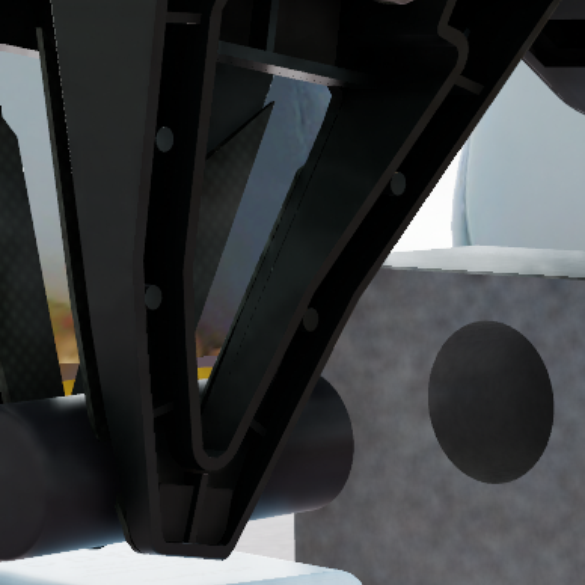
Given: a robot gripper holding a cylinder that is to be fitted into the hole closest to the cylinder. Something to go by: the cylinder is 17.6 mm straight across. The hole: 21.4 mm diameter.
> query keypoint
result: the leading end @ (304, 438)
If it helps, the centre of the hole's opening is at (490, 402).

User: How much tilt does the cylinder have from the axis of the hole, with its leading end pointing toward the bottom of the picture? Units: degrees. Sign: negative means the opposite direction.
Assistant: 0

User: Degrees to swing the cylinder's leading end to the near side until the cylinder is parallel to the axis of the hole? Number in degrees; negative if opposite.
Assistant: -1

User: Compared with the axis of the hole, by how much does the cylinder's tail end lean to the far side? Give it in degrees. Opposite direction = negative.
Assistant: 1

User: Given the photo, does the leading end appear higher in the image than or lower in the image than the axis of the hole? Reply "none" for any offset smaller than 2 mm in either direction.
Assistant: none

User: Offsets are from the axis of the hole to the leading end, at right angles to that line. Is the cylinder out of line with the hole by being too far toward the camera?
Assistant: No

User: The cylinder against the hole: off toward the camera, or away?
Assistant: away

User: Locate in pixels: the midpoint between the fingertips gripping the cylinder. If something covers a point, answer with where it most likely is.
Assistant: (120, 531)

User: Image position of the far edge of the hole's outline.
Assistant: (428, 410)

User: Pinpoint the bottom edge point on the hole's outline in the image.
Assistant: (501, 483)

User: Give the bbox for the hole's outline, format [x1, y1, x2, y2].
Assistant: [428, 321, 554, 483]

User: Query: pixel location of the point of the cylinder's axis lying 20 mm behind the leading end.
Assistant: (188, 455)

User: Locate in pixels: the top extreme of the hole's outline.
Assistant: (479, 321)

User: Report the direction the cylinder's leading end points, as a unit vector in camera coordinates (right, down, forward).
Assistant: [0.63, -0.11, 0.77]

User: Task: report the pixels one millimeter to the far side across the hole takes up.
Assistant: 5.8

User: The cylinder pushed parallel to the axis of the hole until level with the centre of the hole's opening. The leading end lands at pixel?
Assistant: (485, 414)

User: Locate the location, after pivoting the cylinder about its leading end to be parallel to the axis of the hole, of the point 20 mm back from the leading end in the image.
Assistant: (190, 454)
